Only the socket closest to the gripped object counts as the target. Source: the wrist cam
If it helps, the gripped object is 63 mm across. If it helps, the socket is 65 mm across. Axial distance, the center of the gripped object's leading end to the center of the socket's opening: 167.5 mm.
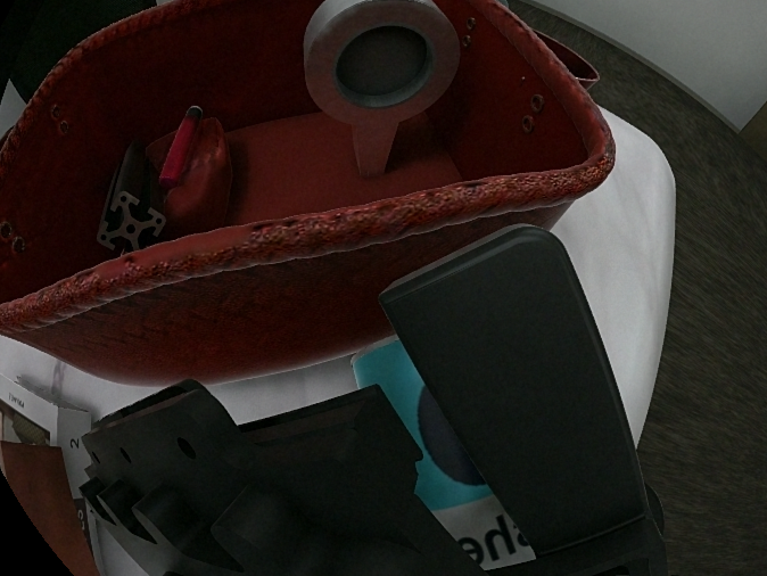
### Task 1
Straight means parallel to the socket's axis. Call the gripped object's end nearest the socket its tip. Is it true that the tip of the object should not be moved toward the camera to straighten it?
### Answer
No
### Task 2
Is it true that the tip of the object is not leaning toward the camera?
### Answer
Yes
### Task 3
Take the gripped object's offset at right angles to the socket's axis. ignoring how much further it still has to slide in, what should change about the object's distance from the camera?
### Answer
make it closer
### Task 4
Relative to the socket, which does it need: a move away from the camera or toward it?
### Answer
toward
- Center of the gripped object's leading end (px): (420, 345)
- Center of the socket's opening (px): (385, 68)
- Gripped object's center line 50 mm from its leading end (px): (456, 453)
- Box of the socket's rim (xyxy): [336, 25, 432, 106]
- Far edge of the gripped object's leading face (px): (429, 354)
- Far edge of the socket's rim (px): (394, 103)
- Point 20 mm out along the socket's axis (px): (392, 85)
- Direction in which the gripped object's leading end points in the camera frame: [-0.30, -0.84, 0.45]
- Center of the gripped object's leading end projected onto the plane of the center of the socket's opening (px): (351, 100)
